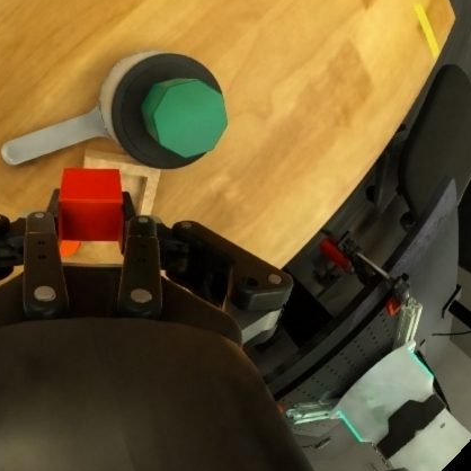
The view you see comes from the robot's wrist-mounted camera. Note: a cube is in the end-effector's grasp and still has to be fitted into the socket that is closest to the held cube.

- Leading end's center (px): [91, 187]
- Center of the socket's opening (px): [119, 194]
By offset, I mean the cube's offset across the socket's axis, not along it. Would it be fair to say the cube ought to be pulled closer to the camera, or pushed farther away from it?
pushed
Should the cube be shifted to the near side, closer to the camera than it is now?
No
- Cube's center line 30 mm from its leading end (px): [91, 218]
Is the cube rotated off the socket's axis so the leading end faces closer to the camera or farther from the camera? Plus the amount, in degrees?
Closer, 12.5 degrees
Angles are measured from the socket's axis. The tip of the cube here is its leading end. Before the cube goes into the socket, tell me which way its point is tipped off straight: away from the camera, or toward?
Toward
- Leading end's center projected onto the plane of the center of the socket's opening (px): [91, 168]
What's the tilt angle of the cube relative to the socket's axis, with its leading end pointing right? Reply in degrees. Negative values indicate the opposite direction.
+1.8
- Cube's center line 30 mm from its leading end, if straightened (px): [91, 208]
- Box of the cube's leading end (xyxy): [63, 166, 120, 207]
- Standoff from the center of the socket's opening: 40.7 mm
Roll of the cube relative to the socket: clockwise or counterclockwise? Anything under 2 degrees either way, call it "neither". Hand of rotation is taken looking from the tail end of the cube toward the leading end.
Counterclockwise
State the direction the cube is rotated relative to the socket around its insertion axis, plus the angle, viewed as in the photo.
counterclockwise, 7.7°
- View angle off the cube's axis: 33.1 degrees
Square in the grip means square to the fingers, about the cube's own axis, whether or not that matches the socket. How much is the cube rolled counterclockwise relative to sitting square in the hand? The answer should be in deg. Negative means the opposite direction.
+1.8
